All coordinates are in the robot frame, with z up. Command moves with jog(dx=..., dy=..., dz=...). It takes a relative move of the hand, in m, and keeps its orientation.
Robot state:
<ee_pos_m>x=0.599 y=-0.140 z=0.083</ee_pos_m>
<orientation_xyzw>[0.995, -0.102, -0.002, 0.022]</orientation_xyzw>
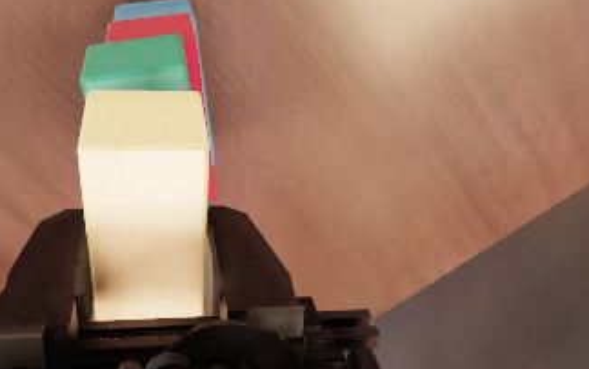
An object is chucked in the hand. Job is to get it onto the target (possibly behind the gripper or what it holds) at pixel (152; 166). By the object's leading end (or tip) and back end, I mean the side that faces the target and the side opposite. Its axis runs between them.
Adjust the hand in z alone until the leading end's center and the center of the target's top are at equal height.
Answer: jog(dx=0.000, dy=0.000, dz=-0.015)
